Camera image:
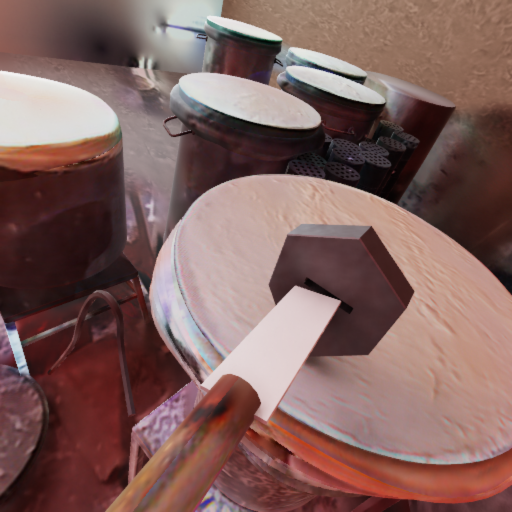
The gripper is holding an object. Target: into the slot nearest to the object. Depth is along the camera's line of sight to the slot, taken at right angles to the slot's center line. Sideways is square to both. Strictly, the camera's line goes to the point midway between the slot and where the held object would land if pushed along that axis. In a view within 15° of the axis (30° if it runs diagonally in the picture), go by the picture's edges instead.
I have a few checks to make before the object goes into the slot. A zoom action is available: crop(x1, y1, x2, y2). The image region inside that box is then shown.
crop(240, 210, 450, 420)
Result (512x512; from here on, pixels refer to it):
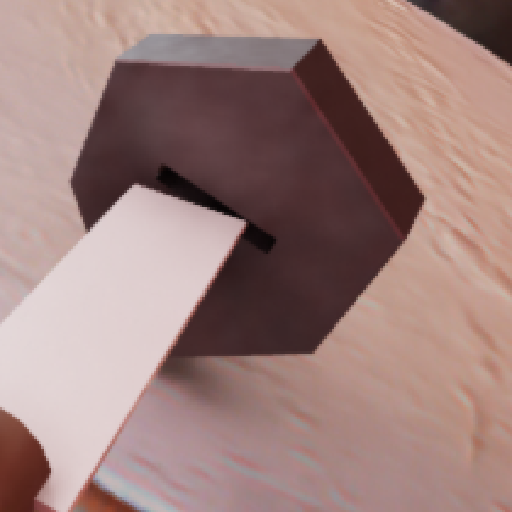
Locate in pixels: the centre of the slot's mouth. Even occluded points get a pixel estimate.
(213, 207)
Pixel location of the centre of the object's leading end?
(188, 205)
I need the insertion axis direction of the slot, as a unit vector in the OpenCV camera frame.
[0.58, -0.41, 0.70]
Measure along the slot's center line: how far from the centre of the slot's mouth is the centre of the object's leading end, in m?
0.0031 m
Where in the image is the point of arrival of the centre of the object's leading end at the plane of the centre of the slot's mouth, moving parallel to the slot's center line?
(193, 199)
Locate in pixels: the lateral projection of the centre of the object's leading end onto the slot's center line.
(208, 214)
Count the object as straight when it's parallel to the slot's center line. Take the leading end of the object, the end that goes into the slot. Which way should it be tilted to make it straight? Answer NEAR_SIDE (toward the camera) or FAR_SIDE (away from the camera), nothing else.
NEAR_SIDE
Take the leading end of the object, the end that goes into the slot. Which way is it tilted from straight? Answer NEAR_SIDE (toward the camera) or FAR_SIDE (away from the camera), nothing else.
FAR_SIDE
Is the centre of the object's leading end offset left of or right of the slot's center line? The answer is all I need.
Left
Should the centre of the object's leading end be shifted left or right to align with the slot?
Right
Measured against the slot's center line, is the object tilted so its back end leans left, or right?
Right
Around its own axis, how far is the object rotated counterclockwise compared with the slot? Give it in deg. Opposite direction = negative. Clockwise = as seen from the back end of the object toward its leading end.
15
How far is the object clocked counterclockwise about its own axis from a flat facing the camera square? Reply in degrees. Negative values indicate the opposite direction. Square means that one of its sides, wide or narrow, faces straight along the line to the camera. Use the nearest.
22
